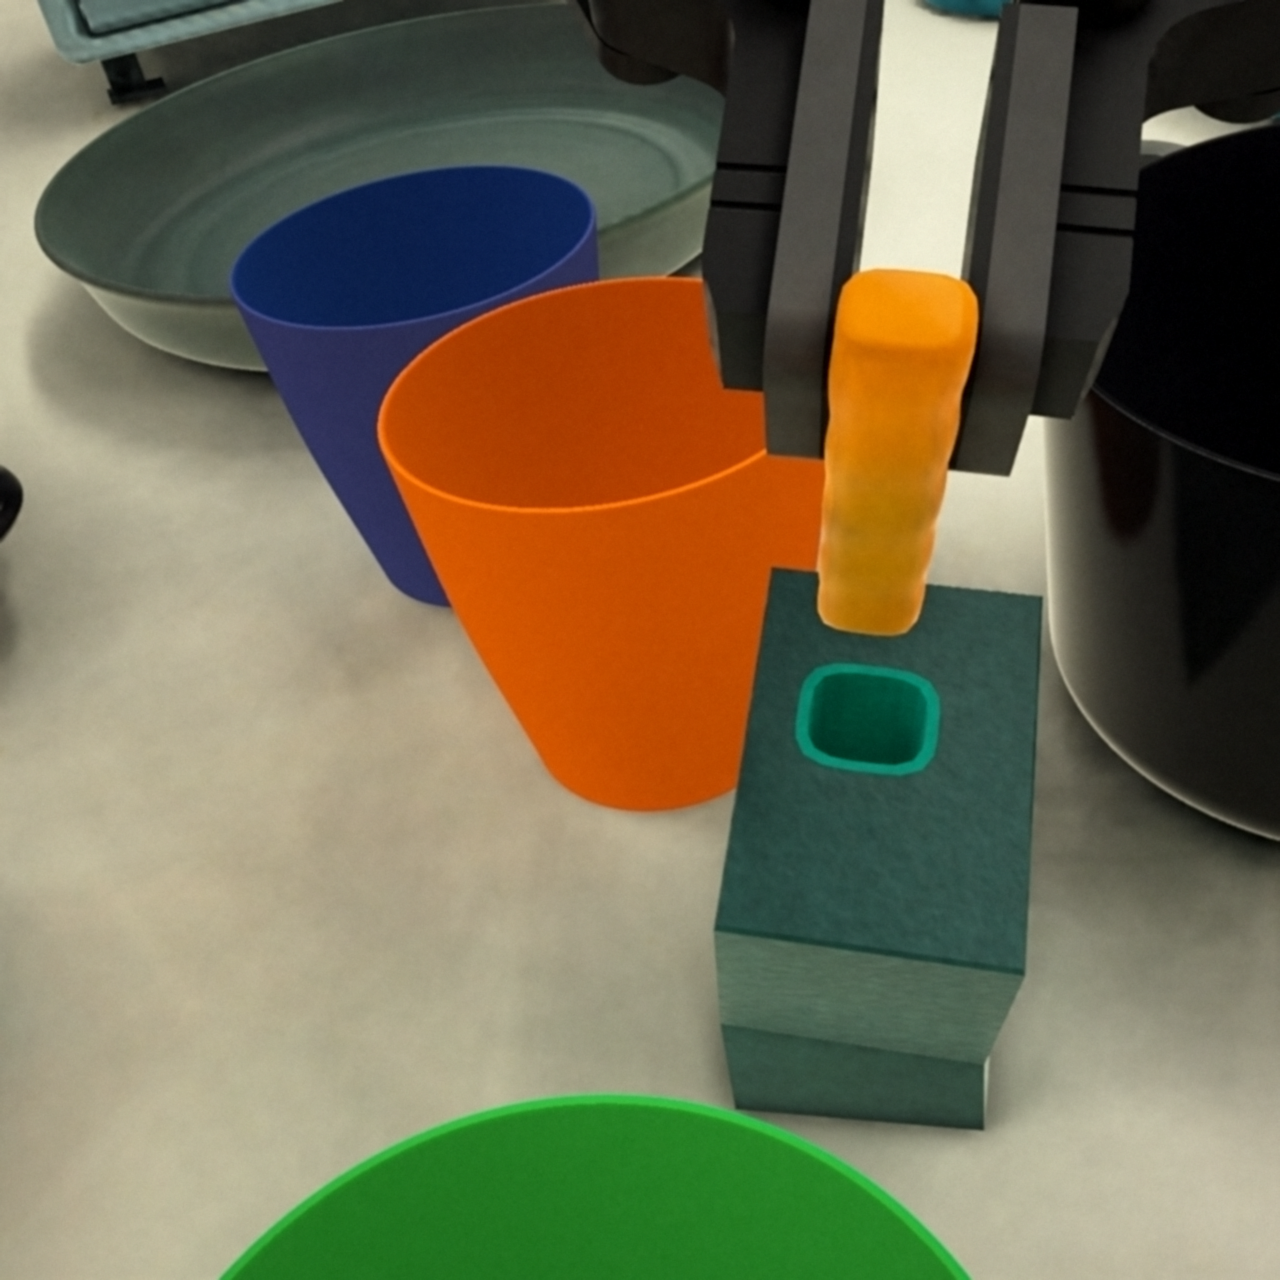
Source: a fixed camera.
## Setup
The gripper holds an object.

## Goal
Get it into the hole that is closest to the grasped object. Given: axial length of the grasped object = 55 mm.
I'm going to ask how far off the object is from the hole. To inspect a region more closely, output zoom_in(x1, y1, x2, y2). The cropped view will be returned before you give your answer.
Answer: zoom_in(400, 240, 1130, 970)
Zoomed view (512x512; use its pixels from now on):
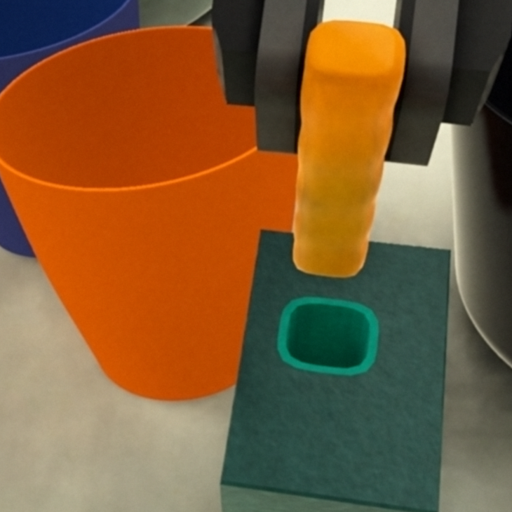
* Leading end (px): [328, 253]
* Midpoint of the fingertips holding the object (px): [351, 78]
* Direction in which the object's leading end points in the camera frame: [0.09, 0.40, 0.91]
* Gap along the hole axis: 34.3 mm
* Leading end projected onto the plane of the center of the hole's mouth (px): [317, 352]

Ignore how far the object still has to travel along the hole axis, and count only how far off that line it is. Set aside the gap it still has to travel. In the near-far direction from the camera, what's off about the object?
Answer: It's too near the camera.

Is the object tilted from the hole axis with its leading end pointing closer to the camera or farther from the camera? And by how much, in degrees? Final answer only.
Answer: 8° farther

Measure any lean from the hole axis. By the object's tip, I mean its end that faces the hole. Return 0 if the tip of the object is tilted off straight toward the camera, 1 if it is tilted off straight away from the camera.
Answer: 1

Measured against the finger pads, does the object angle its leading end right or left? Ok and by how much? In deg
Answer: 0°
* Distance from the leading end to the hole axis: 4.4 mm
